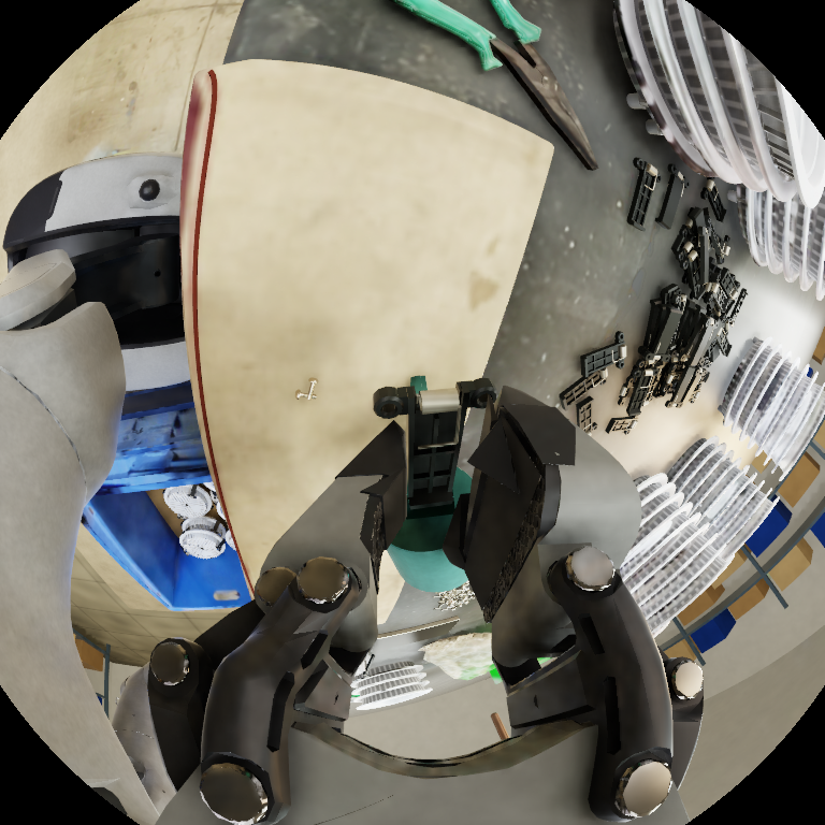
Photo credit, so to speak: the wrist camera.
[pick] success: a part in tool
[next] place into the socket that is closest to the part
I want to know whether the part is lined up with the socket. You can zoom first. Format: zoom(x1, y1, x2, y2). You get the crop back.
zoom(340, 350, 550, 560)
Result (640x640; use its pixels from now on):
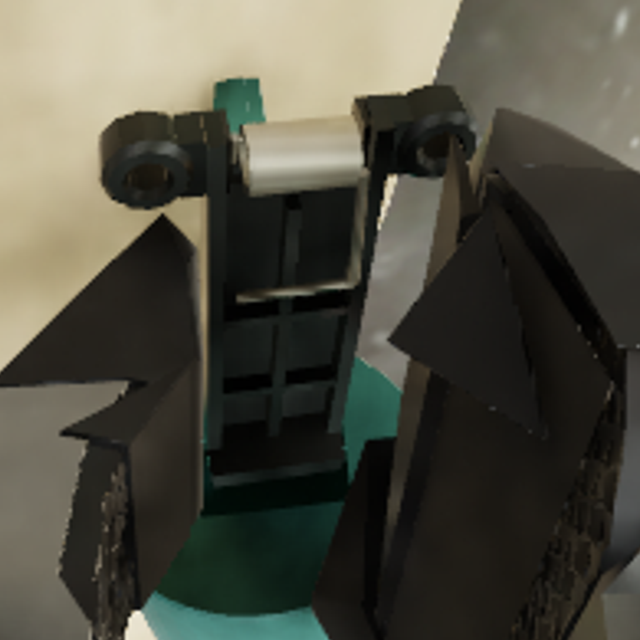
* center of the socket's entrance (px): (258, 466)
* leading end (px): (271, 452)
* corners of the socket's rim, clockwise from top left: (172, 433), (341, 413), (351, 499), (171, 520)
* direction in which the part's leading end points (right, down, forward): [-0.01, 0.70, 0.71]
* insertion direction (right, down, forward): [0.17, 0.75, 0.64]
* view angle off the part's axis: 30.5°
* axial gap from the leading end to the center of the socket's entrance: 3.7 mm
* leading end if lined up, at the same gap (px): (254, 448)
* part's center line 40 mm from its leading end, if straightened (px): (209, 184)
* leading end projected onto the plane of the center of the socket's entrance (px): (276, 470)

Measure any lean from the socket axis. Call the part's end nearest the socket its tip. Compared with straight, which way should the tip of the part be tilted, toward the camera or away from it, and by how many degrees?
Toward the camera, 6.3°

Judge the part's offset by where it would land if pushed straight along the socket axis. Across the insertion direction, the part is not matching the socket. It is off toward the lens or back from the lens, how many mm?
Toward the lens, 1.1 mm.

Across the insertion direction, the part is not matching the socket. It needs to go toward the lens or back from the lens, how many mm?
Back from the lens, 1.1 mm.

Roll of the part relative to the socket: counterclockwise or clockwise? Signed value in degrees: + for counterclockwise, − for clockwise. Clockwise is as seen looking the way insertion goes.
7.4

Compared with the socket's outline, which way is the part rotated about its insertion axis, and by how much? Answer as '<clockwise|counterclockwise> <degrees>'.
counterclockwise 7.4

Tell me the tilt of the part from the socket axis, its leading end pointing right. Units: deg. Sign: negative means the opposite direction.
-9.2

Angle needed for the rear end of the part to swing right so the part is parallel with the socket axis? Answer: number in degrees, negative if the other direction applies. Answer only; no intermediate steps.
-9.2

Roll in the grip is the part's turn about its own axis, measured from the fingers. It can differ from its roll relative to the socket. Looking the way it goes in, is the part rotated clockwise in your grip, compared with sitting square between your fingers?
No

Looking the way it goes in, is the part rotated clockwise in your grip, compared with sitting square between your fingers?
No
